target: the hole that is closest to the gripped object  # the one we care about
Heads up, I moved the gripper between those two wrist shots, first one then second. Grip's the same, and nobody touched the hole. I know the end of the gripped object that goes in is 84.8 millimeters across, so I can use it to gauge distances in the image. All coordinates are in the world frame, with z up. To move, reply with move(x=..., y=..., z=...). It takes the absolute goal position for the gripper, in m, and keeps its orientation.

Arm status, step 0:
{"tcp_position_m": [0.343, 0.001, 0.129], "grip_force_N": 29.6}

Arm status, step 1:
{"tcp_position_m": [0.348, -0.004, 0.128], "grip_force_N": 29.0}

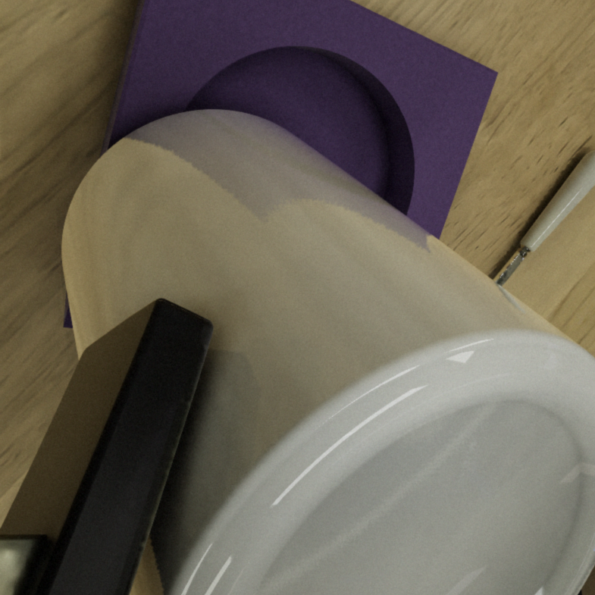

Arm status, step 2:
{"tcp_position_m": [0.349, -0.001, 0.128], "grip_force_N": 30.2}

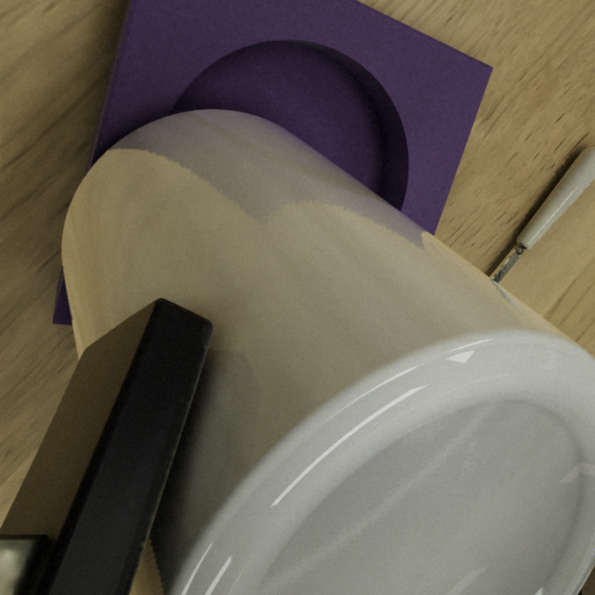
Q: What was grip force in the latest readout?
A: 30.2 N

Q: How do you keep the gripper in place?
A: move(x=0.349, y=-0.001, z=0.128)
